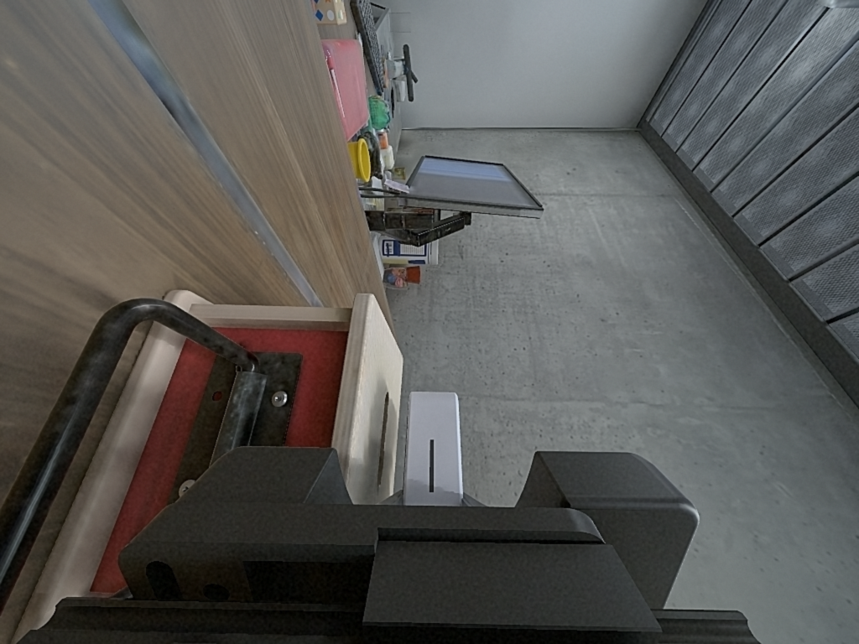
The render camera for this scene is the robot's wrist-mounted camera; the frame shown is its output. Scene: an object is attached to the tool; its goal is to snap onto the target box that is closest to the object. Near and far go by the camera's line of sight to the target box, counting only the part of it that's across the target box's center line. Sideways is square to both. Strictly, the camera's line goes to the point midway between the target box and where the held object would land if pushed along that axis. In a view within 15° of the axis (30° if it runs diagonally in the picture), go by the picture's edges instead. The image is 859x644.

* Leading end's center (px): (409,474)
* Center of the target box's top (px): (383,436)
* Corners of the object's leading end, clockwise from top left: (408,386), (415,429), (410,544), (396,574)
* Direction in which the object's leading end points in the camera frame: [-1.00, -0.01, 0.01]
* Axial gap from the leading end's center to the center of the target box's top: 20.1 mm
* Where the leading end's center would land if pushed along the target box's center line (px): (377,472)
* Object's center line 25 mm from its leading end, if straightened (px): (449,476)
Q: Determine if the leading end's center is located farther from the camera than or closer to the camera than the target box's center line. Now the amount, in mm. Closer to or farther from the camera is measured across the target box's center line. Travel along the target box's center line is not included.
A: Can't tell exactly from this view: somewhere between 21.0 mm closer and 5.0 mm closer. A closer look or another angle would help.
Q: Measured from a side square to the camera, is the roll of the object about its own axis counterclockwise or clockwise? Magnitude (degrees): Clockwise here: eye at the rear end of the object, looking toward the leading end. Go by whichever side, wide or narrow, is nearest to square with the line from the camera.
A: Clockwise, 5°
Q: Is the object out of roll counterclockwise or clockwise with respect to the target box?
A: Clockwise
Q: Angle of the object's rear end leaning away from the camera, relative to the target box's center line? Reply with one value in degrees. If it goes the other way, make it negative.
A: 1
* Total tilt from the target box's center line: 2°
